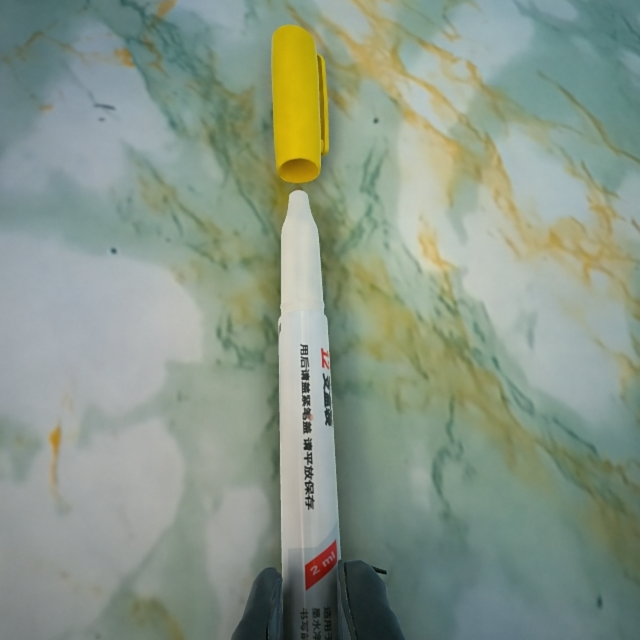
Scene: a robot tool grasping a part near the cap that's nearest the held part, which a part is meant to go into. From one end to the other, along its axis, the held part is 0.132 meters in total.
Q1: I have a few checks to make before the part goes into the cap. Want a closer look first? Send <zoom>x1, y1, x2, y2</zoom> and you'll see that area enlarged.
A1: <zoom>210, 50, 460, 300</zoom>
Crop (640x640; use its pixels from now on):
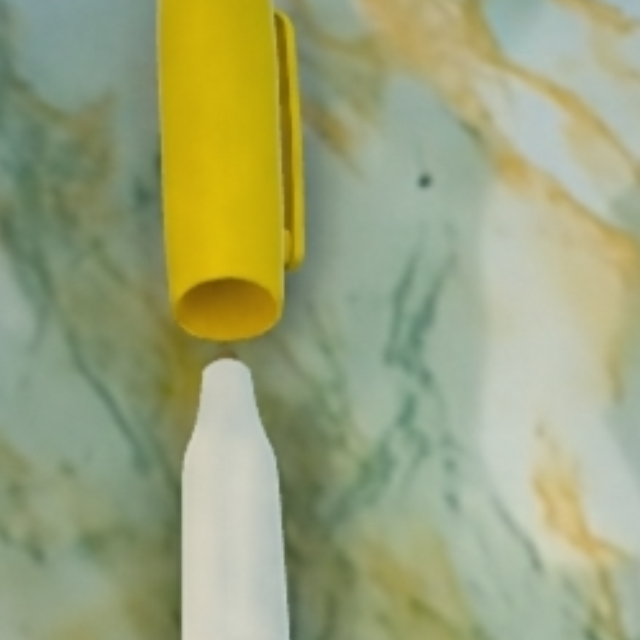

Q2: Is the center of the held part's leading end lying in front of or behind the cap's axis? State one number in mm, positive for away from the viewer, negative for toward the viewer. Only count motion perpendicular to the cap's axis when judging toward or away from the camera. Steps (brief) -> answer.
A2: Leading end at (225,348), cap at (227,310)
Gap along the axis ≈ 8.5 mm
Pushed straight in, it lands at (222,269)
Its miss has a component of 41.1 px toward the viewer
Scale that way ≈ 6.72 px/mm
Offset = 41.1 / 6.72 = 6.1 mm
So: -6.1

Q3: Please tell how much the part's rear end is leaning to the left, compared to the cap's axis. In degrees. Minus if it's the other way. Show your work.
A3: Leading end at (225,348)
20 mm back along its center line: (232,549)
If it were straight, that would be at (233,550)
The difference has a component of 0.4 px to the left
At about 11.99 px/mm, that's 0.4 / 11.99 = 0.0 mm
Its rear end leans asin(0.0 / 20) = 0° that way
So: 0
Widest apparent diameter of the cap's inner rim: 99 px
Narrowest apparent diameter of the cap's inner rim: 60 px
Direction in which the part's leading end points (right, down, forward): [-0.04, -0.92, 0.38]
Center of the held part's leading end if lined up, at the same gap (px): (230,387)
